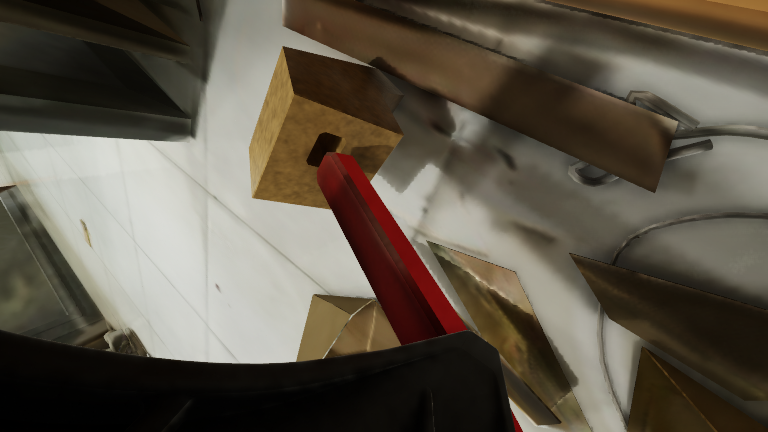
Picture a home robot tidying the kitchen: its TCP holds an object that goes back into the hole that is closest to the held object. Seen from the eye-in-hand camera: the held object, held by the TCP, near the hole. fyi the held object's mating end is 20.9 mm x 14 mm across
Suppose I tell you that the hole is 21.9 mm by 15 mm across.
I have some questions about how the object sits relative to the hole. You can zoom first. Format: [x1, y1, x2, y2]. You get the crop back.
[250, 110, 460, 320]
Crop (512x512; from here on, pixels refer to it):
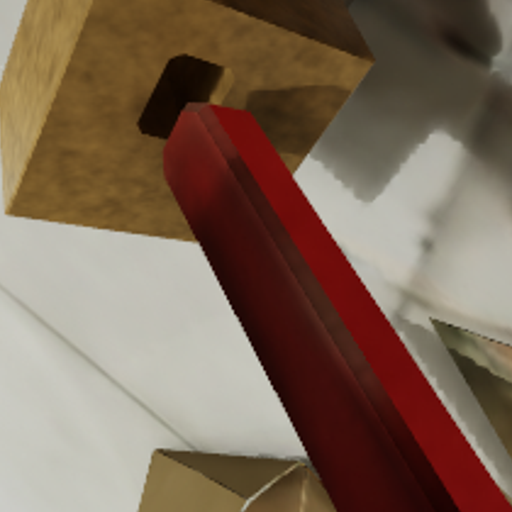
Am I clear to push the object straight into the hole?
No. Swing the object's rear end 10° to the left, pivoting on its leading end. Move the object 1 mm to the left and 3 mm nearer to the camera. Then push it straight in.
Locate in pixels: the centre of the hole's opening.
(185, 102)
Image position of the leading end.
(197, 129)
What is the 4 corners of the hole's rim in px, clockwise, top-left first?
(173, 50), (239, 71), (195, 146), (132, 131)
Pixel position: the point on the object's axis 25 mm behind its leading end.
(244, 211)
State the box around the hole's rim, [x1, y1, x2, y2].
[132, 50, 239, 146]
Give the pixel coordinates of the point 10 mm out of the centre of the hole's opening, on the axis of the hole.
(194, 133)
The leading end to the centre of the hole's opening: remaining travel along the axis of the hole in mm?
6 mm
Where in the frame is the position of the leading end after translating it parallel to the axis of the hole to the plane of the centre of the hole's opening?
(192, 111)
